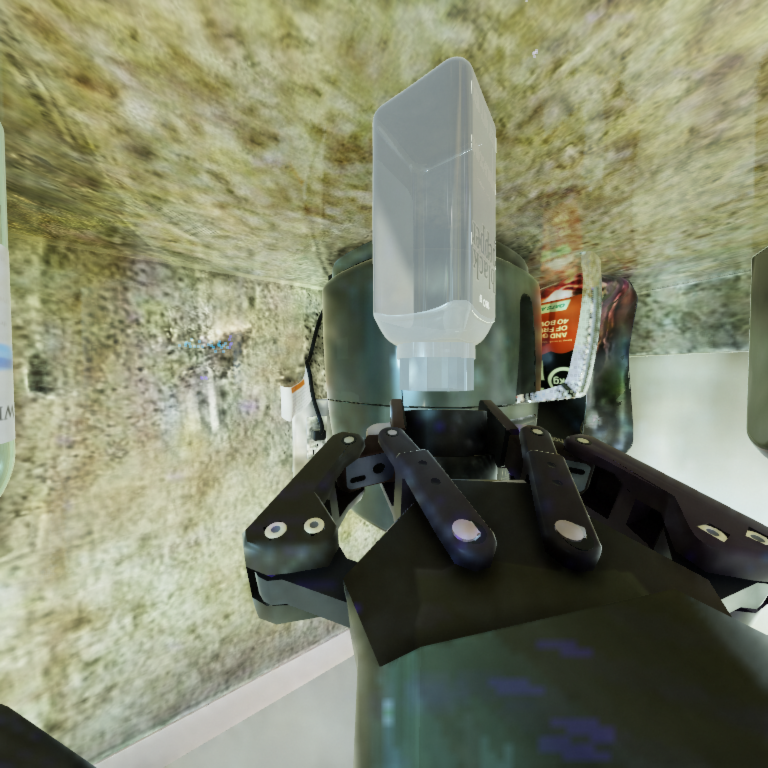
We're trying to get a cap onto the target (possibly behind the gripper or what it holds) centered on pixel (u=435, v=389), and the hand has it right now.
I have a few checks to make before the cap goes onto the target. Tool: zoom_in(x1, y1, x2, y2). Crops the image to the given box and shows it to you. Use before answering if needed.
zoom_in(340, 350, 520, 530)
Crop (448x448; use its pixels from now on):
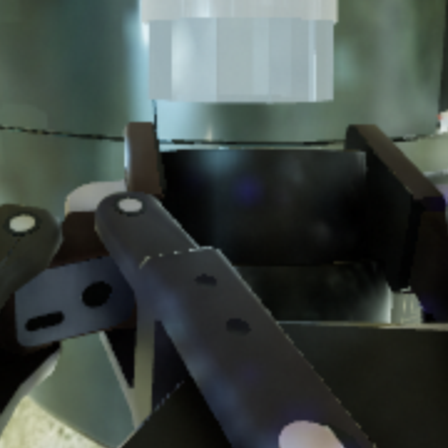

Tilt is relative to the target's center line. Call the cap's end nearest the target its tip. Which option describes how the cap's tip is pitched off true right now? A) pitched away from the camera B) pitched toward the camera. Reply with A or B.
A

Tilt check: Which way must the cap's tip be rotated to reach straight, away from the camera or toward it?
The tip must be rotated 10° toward the camera.

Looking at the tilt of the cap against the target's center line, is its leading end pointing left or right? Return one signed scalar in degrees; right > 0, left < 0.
-2
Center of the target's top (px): [237, 98]
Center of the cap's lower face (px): [255, 151]
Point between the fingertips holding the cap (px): [248, 156]
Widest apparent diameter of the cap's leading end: 211 px
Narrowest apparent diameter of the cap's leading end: 11 px
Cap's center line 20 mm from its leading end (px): [258, 242]
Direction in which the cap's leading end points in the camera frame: [0.00, -0.99, 0.15]
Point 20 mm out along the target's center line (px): [237, 186]
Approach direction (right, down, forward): [0.00, -1.00, -0.03]
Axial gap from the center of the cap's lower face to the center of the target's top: 12 mm
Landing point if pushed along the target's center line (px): [255, 98]
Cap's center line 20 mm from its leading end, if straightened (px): [255, 239]
